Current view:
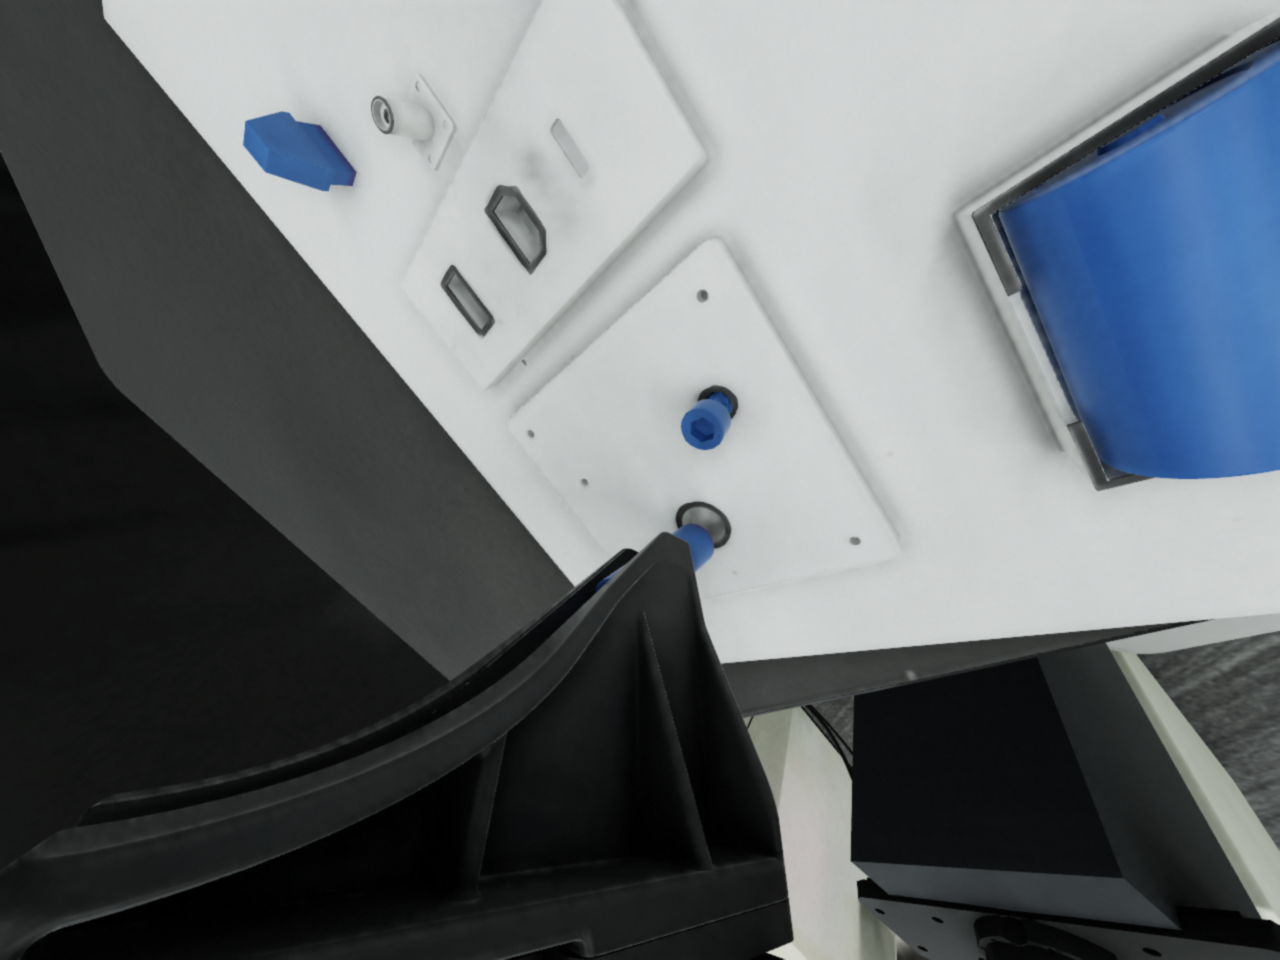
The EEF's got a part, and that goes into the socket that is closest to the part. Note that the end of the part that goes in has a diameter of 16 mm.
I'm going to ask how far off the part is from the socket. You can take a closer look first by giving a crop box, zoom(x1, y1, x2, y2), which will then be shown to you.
zoom(650, 480, 750, 580)
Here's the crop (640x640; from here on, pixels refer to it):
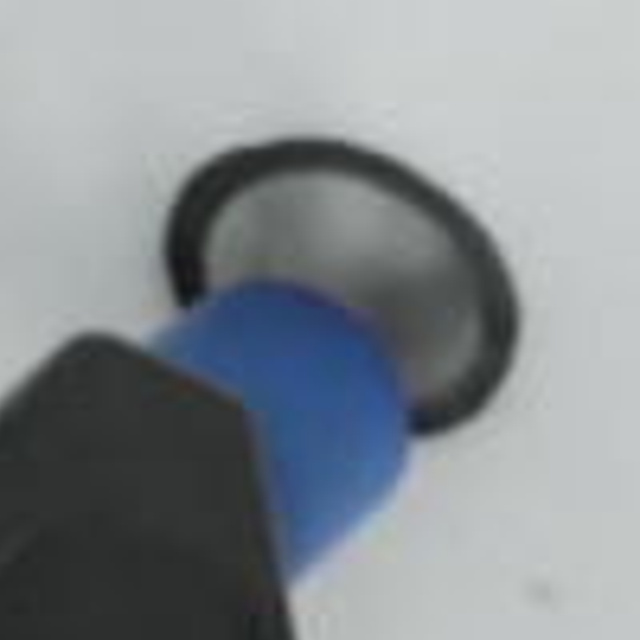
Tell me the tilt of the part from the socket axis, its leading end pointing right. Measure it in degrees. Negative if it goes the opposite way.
+14
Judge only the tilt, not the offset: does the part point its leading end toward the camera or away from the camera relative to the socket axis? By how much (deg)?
Away, 11°
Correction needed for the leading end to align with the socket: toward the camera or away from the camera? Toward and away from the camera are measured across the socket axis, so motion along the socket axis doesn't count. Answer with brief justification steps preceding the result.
Leading end at (290, 403), socket at (339, 293)
Gap along the axis ≈ 5.2 mm
Pushed straight in, it lands at (318, 350)
Its miss has a component of 61.1 px away from the camera
Scale that way ≈ 12.36 px/mm
Offset = 61.1 / 12.36 = 4.9 mm
Final answer: Toward
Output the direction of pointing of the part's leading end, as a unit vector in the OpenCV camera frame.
[0.57, -0.23, 0.79]
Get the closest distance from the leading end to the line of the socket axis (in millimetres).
5.0 mm
